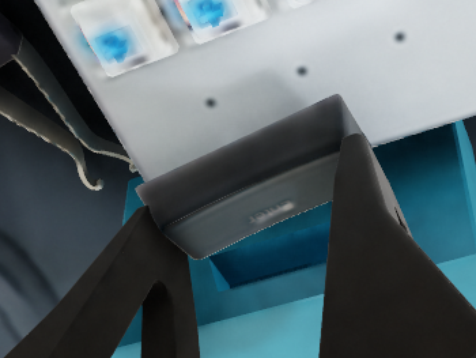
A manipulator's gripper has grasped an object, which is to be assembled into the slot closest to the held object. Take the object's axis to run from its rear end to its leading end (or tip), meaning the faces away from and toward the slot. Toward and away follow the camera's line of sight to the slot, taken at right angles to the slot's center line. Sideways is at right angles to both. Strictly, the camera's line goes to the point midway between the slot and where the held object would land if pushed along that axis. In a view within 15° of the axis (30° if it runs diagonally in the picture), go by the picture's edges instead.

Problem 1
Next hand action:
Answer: Tilt the object's rear end 5° right and 10° to the far side, pivoting on its leading end. Roll it 7° clockwise, as seen from its rear end. Shift the object 5.9 mm to the far side. Then slide it straight in.
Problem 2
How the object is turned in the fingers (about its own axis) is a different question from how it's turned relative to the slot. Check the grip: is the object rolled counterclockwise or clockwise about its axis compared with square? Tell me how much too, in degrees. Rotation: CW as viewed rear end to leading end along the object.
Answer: Counterclockwise, 7°
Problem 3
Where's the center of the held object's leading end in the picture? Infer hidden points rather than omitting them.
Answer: (278, 210)
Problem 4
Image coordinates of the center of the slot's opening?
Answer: (300, 249)
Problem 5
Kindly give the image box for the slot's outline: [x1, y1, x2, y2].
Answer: [210, 202, 399, 290]
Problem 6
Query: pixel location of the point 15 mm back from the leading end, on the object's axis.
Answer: (244, 170)
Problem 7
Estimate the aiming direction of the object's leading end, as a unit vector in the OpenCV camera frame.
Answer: [0.44, 0.45, 0.78]
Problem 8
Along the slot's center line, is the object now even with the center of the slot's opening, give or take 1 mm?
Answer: No
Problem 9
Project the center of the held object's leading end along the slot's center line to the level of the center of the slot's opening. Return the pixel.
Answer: (312, 265)
